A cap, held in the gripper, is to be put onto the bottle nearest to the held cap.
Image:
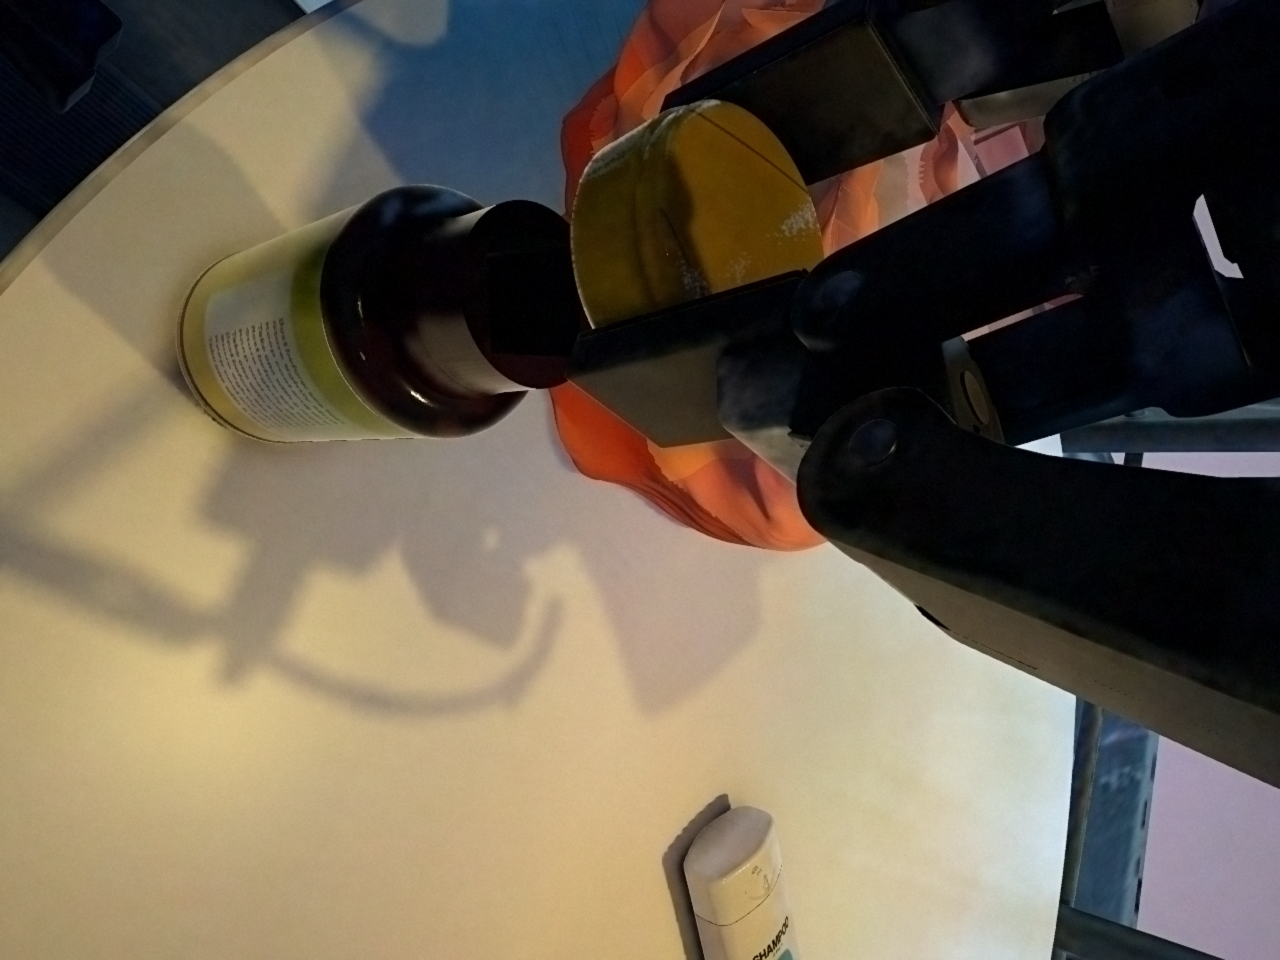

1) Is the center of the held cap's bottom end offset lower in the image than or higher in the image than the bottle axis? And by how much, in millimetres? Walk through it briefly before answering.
Leading end at (668,271), bottle at (536,296)
Gap along the axis ≈ 30.1 mm
Pushed straight on, it lands at (538,297)
Its miss has a component of 1.4 px toward the bottom of the picture
Scale that way ≈ 5.82 px/mm
Offset = 1.4 / 5.82 = 0.2 mm
So: 0.2 mm lower
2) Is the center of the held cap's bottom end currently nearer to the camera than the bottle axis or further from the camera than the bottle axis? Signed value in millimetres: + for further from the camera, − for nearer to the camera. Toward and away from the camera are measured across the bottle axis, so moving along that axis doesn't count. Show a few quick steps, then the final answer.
Leading end at (668,271), bottle at (536,296)
Gap along the axis ≈ 30.1 mm
Pushed straight on, it lands at (538,297)
Its miss has a component of 2.0 px further from the camera
Scale that way ≈ 4.21 px/mm
Offset = 2.0 / 4.21 = 0.5 mm
So: 0.5
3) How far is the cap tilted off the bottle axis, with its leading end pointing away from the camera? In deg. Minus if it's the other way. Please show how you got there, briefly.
If it were straight, the cap would be seen about 51° from end-on
It's seen about 51° from end-on
Its back end leans 51 - 51 = 0°
So: 0
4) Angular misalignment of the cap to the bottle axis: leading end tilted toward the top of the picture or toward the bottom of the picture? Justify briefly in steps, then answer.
Leading end at (668,271)
10 mm back along its center line: (720,253)
If it were straight, that would be at (721,260)
The difference has a component of 7.0 px toward the top of the picture
At about 7.14 px/mm, that's 7.0 / 7.14 = 1.0 mm
Its back end leans asin(1.0 / 10) = 6° that way, so its leading end points toward the bottom of the picture
So: down
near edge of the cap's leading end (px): (577,289)
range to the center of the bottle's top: 15.0 cm
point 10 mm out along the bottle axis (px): (575,288)
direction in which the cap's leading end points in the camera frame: [-0.72, 0.08, 0.69]
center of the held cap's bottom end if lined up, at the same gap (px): (666,269)
